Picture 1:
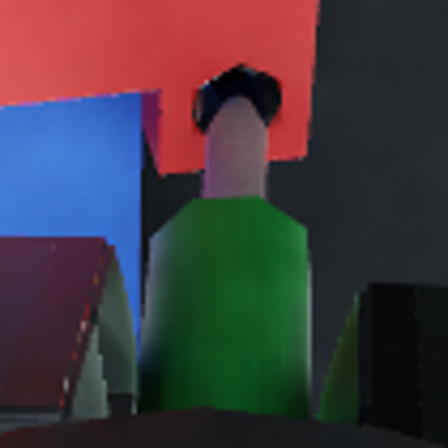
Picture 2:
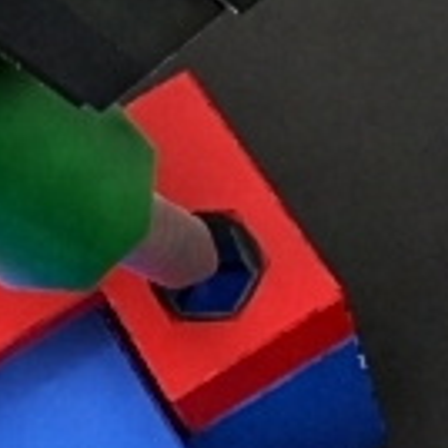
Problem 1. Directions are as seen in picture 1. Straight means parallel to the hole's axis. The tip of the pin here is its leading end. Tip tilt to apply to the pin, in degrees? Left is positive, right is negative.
+14°
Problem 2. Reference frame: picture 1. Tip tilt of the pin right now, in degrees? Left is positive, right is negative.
-14°
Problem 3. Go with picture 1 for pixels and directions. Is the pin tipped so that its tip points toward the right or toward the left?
Its tip points toward the right.
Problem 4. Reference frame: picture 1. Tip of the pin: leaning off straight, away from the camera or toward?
Away
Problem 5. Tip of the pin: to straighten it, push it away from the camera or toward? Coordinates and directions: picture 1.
Toward
